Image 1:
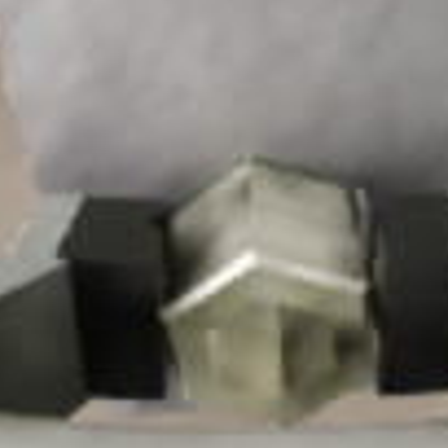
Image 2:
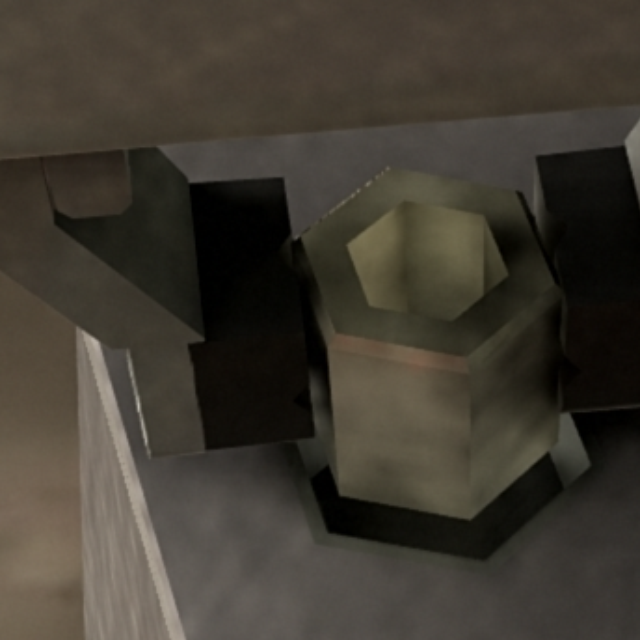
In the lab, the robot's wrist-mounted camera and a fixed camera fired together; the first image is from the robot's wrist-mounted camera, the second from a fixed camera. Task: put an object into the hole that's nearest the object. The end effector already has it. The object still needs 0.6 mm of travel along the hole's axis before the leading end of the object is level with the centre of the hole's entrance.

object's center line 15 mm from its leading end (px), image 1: x=270, y=312
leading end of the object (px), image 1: x=267, y=243
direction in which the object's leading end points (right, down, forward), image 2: [-0.09, 0.54, 0.83]
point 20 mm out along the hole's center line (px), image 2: x=434, y=301
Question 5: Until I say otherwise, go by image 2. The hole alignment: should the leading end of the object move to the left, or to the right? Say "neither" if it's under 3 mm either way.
neither
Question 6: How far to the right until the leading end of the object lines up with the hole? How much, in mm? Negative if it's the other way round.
+1
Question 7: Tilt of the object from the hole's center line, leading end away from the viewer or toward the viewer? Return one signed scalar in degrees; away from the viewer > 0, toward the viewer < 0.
-1.4
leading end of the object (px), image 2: x=431, y=418
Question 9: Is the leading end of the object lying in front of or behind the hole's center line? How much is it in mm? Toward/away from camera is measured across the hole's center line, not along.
2 mm behind
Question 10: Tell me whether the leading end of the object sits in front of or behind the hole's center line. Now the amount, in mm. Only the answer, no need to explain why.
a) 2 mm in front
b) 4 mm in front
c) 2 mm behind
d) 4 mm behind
c
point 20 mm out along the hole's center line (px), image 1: x=273, y=354
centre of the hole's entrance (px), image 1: x=270, y=253
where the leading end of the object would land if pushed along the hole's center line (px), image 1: x=267, y=240
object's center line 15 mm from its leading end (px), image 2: x=428, y=313
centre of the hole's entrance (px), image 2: x=438, y=437
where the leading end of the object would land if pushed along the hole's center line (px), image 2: x=431, y=421
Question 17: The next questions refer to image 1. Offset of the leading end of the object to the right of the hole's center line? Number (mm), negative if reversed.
0
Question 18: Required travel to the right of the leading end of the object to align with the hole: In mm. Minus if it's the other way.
0
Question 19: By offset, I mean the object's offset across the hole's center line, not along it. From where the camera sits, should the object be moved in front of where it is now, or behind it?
behind
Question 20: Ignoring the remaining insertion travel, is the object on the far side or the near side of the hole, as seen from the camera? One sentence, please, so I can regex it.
It is on the near side.
